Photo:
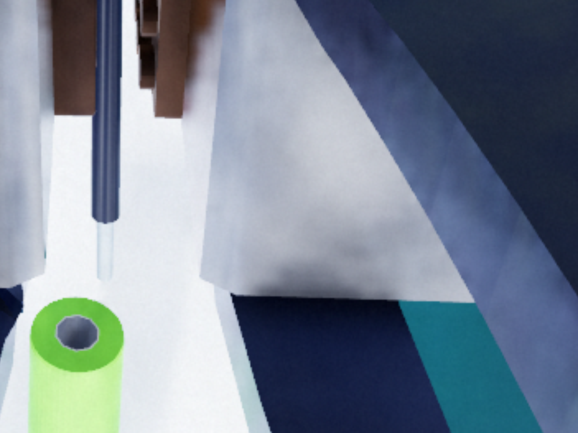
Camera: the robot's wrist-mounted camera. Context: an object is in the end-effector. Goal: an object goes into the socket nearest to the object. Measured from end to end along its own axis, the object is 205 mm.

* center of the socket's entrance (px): [77, 332]
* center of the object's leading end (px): [104, 275]
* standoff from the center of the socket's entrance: 8.2 mm
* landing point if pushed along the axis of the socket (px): [102, 323]

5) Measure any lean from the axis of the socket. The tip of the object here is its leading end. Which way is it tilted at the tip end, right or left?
right

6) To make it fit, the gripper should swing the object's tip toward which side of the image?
Left

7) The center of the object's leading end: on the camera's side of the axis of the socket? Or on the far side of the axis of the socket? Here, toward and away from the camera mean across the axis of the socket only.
far side

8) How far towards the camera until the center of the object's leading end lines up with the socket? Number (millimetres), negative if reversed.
2.0

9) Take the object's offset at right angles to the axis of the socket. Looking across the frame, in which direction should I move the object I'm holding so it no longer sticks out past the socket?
To the left.

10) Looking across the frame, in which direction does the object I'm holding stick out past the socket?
To the right.
